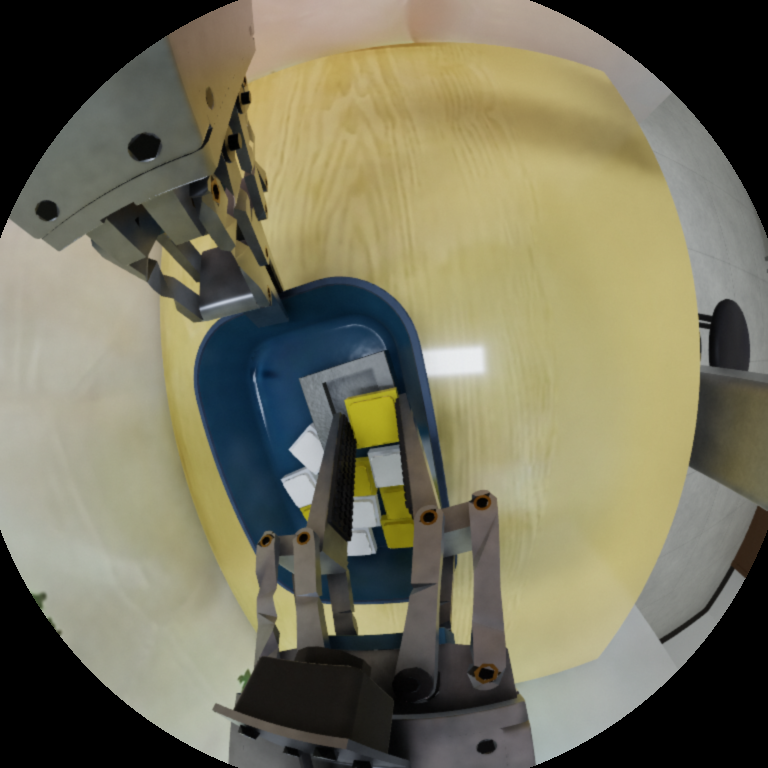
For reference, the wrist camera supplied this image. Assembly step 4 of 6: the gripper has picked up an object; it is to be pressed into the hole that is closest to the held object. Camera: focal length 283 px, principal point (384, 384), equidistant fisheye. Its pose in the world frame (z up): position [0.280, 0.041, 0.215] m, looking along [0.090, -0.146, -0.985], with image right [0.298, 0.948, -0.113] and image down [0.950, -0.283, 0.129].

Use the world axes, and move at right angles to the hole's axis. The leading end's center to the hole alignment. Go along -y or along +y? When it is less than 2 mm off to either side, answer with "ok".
-y
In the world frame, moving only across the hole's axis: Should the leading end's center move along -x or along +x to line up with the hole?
-x
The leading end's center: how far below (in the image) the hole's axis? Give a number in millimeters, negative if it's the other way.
7
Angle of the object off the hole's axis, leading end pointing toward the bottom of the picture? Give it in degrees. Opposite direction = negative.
-0.4
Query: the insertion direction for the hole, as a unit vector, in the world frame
[0.00, 0.00, -1.00]
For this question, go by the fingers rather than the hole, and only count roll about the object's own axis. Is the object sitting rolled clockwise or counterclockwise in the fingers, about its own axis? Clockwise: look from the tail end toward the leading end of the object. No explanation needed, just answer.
Clockwise
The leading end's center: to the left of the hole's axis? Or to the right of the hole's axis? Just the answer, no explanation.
Right
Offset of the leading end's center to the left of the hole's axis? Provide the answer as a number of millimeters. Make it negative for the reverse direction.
-17
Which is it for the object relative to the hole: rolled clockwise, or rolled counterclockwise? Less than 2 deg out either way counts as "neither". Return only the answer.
Clockwise
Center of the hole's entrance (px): (354, 401)
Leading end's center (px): (377, 416)
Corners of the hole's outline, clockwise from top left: (321, 383), (371, 367), (388, 419), (338, 432)
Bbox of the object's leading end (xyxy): [347, 387, 407, 443]
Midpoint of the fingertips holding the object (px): (375, 419)
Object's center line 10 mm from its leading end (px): (375, 420)
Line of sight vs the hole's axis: 16.6 deg
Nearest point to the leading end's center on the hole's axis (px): (349, 405)
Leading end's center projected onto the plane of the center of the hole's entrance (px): (380, 411)
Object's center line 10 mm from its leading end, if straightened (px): (375, 420)
